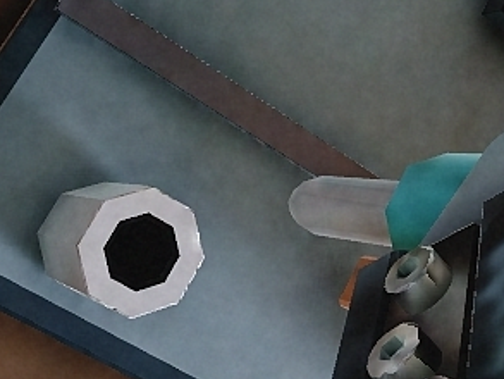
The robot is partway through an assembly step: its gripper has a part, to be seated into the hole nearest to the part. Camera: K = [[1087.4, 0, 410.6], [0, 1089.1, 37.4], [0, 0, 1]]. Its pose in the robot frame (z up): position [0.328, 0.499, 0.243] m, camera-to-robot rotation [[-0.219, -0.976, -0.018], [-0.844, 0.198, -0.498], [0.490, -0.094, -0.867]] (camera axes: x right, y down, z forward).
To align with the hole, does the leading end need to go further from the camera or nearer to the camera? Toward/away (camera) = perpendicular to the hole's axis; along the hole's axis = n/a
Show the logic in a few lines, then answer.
Leading end at (301, 203), hole at (142, 251)
Gap along the axis ≈ 25.3 mm
Pushed straight in, it lands at (248, 198)
Its miss has a component of 93.3 px further from the camera
Scale that way ≈ 5.15 px/mm
Offset = 93.3 / 5.15 = 18.1 mm
So: Nearer
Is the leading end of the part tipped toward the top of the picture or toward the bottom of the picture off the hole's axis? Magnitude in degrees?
0 deg
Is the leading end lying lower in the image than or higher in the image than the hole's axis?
Higher
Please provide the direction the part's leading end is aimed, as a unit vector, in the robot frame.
[0.03, 0.07, -1.00]
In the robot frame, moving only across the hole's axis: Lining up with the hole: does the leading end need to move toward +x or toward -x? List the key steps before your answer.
Move toward the bottom of the picture ≈ 13.0 mm, along [-0.90, 0.43, 0.00]
Move further from the camera ≈ -18.1 mm, along [-0.43, -0.90, 0.00]
x: 13.0 × -0.9 + -18.1 × -0.43 = -3.9 mm
So: -x
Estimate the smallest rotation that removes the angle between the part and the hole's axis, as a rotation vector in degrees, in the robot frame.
[-4, 2, 0]
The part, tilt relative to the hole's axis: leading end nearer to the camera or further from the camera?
Nearer
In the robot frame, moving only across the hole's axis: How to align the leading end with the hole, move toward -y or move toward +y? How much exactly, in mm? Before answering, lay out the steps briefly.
Move toward the bottom of the picture ≈ 13.0 mm, along [-0.90, 0.43, 0.00]
Move further from the camera ≈ -18.1 mm, along [-0.43, -0.90, 0.00]
y: 13.0 × 0.43 + -18.1 × -0.9 = 21.9 mm
So: 21.9 mm +y
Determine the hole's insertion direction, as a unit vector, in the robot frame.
[0.00, 0.00, -1.00]
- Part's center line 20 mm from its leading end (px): (362, 209)
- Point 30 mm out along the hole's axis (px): (194, 266)
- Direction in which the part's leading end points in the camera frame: [-0.55, 0.07, 0.83]
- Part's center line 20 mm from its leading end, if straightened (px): (353, 208)
